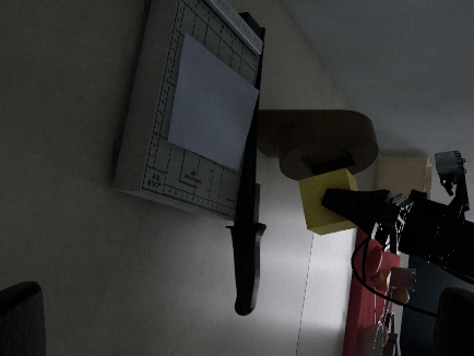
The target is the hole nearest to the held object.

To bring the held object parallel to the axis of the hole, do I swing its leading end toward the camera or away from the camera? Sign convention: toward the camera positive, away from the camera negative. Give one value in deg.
-9
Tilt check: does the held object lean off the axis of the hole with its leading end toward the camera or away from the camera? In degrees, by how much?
9 degrees toward
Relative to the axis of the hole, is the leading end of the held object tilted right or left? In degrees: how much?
1 degree left
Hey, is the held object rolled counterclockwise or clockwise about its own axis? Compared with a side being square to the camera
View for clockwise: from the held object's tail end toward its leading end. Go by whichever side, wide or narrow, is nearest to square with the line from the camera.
counterclockwise
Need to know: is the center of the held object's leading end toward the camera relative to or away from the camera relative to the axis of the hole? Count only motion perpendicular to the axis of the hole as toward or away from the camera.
toward
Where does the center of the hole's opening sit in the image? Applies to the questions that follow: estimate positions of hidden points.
(329, 161)
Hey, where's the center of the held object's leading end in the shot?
(327, 179)
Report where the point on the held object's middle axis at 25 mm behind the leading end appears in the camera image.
(331, 199)
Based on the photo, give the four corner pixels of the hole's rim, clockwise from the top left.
(300, 158), (345, 145), (356, 164), (314, 175)
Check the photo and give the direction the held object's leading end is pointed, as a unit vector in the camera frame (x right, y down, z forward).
[-0.15, -0.93, 0.33]
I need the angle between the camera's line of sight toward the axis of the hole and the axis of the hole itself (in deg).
64
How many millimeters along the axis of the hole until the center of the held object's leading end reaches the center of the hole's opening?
37.5 mm
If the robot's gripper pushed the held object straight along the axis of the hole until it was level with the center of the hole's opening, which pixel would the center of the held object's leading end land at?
(322, 153)
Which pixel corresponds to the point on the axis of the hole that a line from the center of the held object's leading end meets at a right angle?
(334, 187)
